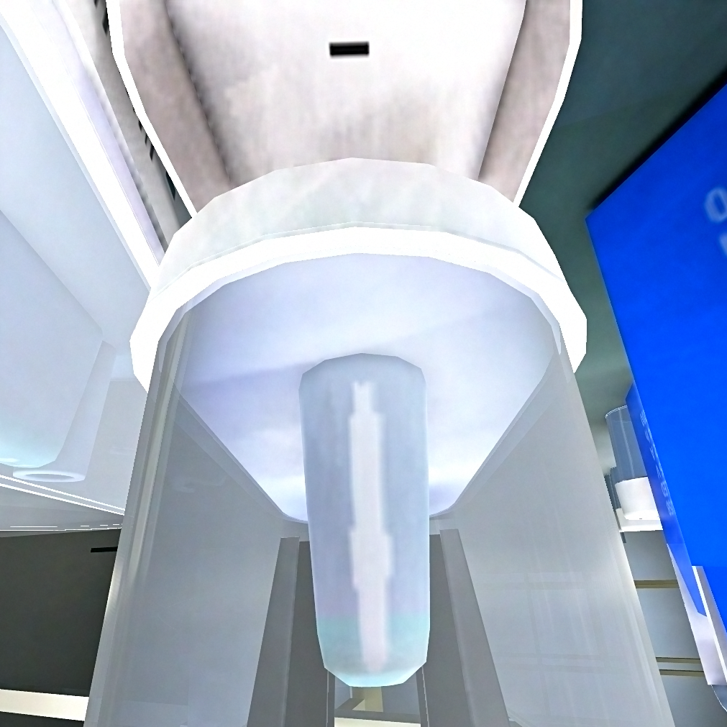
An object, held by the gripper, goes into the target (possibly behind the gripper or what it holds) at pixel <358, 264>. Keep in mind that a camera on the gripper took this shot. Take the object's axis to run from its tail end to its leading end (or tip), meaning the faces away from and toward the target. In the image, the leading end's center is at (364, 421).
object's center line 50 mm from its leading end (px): (373, 607)
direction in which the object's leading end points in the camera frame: [-0.05, -0.86, 0.50]
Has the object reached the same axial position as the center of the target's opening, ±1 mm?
no
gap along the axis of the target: 42 mm
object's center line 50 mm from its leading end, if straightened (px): (371, 606)
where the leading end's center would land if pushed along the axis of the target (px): (360, 304)
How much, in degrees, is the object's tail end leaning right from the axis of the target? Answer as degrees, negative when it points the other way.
1
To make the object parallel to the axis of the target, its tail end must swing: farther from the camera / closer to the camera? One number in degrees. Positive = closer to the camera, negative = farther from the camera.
-7
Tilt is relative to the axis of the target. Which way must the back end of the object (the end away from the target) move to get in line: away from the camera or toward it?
Away from the camera
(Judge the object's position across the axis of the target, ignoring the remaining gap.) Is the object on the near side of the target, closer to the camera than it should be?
No
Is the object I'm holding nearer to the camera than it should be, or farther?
It's farther than it should be.
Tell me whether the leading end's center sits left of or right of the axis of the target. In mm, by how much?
0 mm
